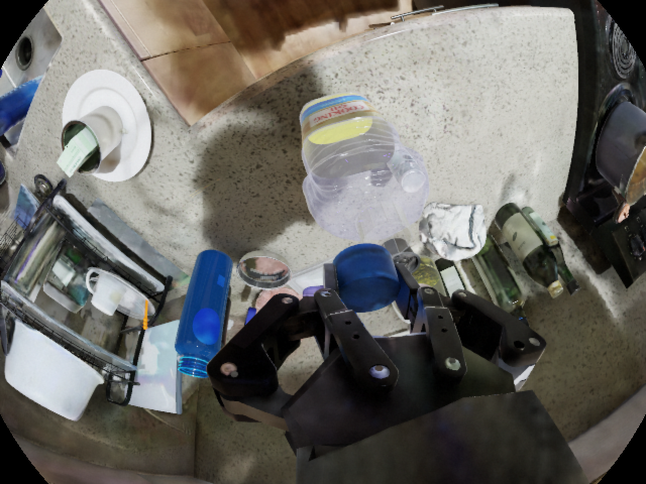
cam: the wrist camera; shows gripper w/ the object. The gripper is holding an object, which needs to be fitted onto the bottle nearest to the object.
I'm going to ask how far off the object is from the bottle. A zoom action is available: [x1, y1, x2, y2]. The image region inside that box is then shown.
[280, 200, 470, 390]
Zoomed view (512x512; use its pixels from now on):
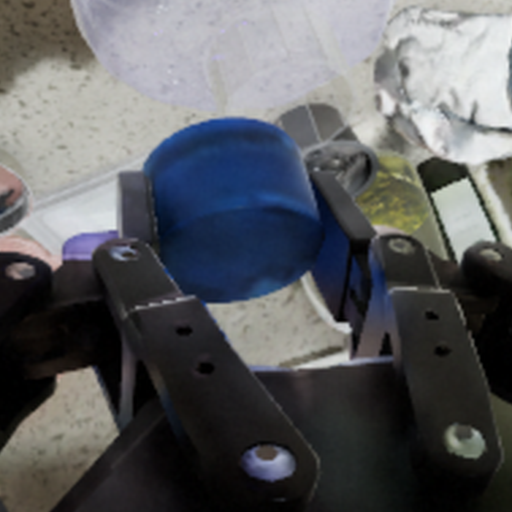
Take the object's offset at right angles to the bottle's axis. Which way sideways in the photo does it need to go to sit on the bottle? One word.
right
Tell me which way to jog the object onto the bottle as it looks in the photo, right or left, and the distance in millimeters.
Right, 21.2 millimeters
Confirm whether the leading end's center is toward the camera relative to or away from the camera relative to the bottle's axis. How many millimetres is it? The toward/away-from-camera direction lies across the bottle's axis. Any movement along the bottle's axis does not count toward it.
Away, 6.4 mm
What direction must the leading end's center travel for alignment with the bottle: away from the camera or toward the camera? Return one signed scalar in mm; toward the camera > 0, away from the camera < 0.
6.4
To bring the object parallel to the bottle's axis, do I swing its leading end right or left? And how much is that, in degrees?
Left, 1°
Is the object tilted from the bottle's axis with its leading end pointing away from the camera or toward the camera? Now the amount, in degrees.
Away, 1°
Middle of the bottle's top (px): (291, 113)
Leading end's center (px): (220, 172)
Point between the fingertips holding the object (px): (223, 203)
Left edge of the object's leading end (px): (141, 192)
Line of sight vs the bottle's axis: 49°
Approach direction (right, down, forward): [-0.07, -0.72, 0.69]
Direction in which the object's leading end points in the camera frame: [-0.05, -0.71, 0.70]
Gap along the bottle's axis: 7.0 mm
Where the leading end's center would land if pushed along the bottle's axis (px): (215, 151)
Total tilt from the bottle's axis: 1°
